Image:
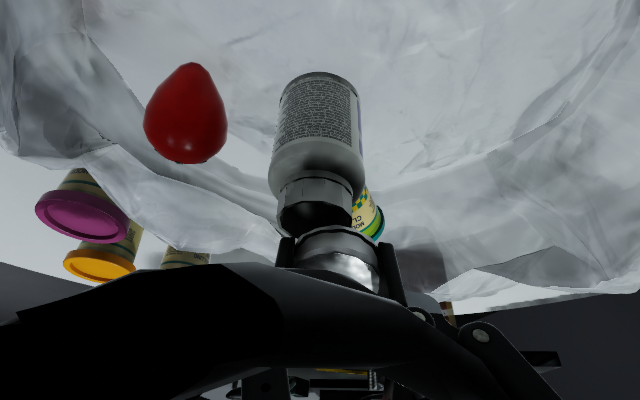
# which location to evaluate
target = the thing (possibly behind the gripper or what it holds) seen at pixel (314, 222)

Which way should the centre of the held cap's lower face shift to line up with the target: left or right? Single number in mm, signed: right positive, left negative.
-9.8
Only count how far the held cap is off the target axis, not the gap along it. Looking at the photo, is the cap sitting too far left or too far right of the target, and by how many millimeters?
Too far right, 9.8 mm
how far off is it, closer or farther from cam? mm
farther, 12.3 mm
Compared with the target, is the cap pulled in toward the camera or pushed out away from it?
Pushed out
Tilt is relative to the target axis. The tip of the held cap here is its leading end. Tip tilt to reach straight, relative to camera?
17° toward the camera.
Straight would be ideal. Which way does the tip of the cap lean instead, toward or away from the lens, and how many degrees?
Away from the lens, 17°
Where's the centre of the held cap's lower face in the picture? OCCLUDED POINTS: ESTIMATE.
[335, 258]
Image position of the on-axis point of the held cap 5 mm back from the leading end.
[335, 266]
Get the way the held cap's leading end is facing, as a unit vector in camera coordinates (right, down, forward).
[0.06, -0.60, 0.80]
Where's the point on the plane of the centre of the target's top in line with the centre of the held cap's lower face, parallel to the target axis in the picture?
[335, 237]
